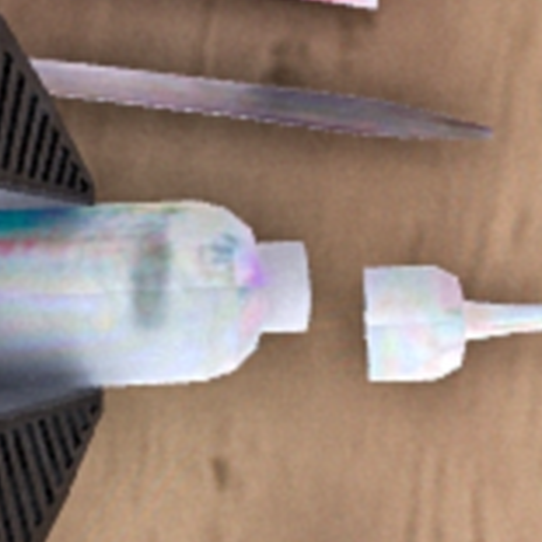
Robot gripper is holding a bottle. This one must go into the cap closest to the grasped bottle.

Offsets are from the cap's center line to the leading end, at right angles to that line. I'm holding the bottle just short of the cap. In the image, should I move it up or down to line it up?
down
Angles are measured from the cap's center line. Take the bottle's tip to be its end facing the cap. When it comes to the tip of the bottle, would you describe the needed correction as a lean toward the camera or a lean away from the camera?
Toward
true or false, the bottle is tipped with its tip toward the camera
false
